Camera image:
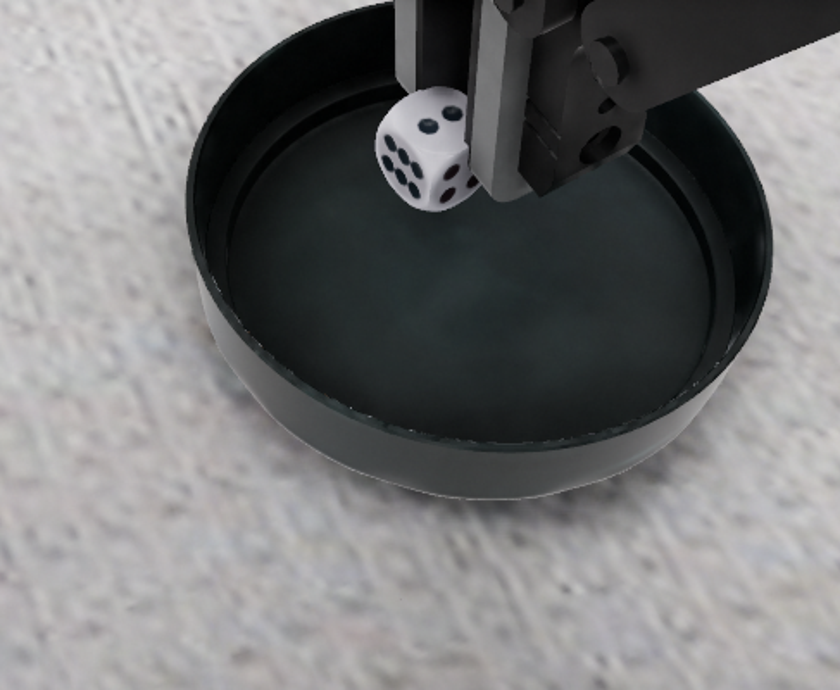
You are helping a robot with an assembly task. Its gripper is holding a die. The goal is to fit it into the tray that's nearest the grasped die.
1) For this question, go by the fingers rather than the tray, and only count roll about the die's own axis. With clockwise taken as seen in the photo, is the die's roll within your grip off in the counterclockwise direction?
Yes
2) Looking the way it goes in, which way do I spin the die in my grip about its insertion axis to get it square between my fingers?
Clockwise
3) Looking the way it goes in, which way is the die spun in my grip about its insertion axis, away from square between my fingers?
Counterclockwise
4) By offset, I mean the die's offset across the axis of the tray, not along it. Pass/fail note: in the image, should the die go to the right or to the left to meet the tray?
To the right
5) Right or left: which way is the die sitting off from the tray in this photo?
left
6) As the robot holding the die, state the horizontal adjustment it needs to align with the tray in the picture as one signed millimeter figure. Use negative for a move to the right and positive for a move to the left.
-7.9 mm
